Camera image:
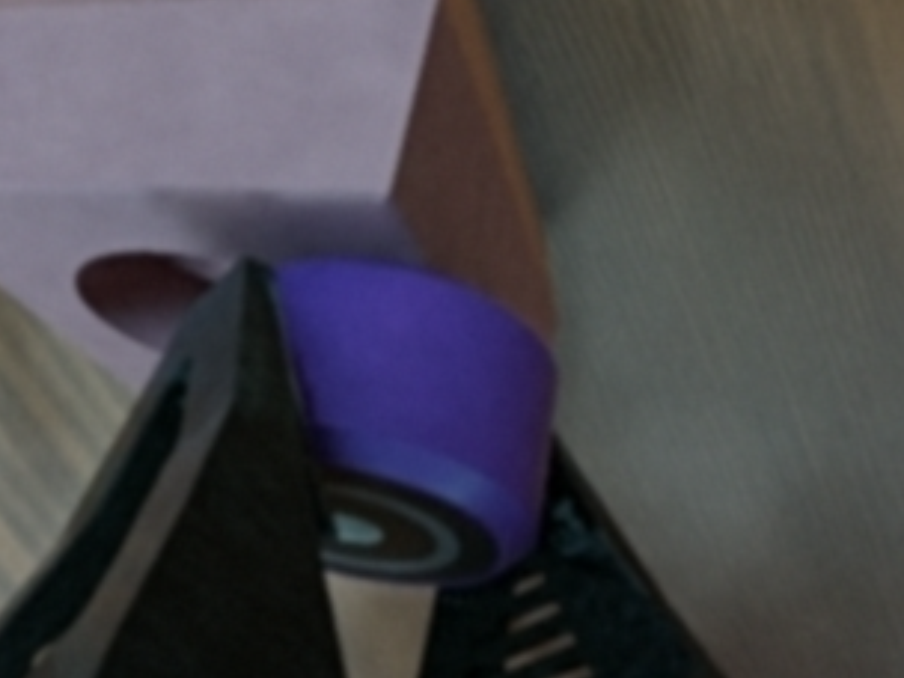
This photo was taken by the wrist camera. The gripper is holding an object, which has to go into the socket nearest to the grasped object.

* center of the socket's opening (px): (228, 327)
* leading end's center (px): (389, 341)
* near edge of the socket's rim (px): (233, 264)
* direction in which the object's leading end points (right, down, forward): [0.21, -0.86, 0.47]
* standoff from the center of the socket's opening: 3.2 mm
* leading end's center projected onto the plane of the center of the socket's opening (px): (394, 320)
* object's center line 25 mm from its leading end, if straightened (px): (347, 520)
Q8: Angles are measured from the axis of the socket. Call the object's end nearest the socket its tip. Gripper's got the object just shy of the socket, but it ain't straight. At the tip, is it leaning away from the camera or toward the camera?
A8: Away
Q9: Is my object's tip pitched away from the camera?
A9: Yes.
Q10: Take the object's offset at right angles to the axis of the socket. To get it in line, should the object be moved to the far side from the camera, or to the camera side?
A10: To the far side from the camera, 19.5 mm.
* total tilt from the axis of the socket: 7 degrees
